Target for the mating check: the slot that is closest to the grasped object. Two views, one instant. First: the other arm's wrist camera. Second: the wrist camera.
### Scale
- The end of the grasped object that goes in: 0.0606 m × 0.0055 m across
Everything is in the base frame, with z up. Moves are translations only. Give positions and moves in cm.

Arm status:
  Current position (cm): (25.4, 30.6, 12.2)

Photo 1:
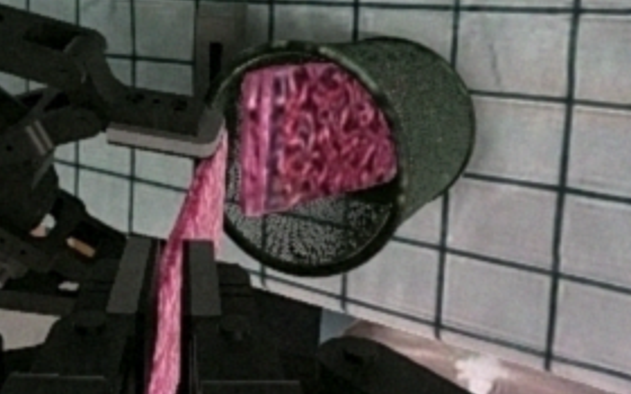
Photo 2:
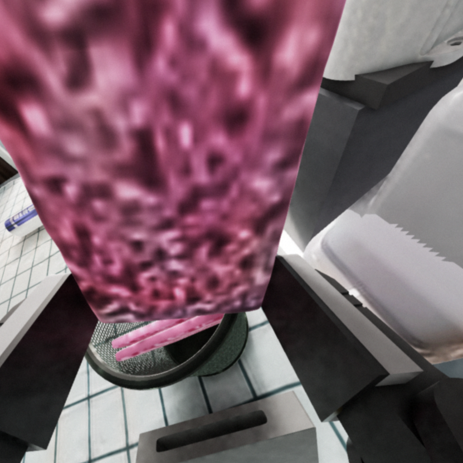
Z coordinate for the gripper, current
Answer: 12.2 cm
